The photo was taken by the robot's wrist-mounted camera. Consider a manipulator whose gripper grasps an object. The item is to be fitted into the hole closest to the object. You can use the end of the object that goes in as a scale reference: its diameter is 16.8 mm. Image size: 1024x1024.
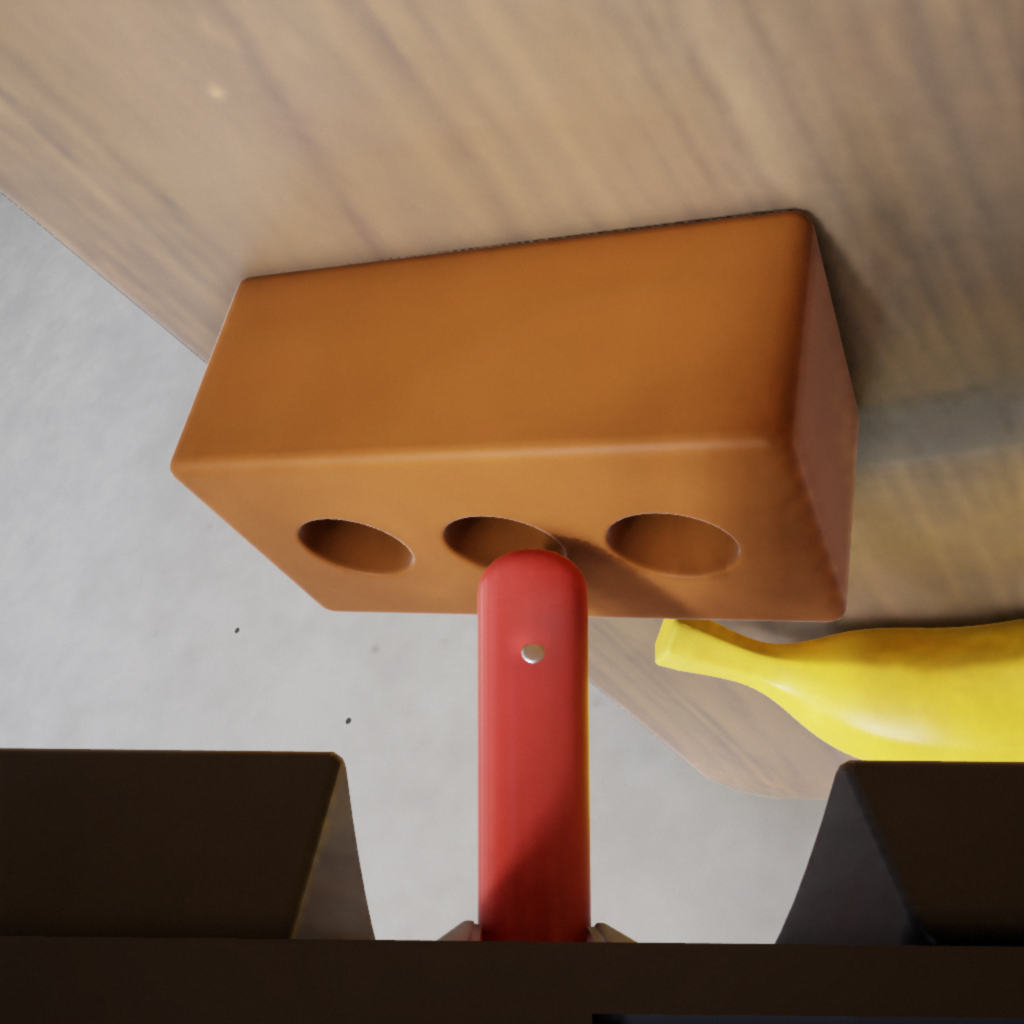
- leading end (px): (532, 557)
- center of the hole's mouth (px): (504, 547)
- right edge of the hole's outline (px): (565, 559)
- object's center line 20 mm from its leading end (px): (532, 679)
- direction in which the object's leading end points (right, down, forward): [0.00, -0.88, 0.48]
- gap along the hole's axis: 3.4 mm
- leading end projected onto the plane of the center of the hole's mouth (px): (536, 538)
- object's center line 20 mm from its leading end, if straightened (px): (509, 678)

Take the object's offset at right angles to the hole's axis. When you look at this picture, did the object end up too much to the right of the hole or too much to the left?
right

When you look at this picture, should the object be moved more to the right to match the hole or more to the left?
left

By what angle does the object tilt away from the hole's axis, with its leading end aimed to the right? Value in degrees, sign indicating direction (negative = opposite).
-10

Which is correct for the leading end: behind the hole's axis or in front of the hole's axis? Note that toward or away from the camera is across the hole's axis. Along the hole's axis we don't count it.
in front

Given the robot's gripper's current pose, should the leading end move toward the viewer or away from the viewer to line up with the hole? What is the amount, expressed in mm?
away, 5.4 mm
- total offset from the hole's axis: 7.1 mm
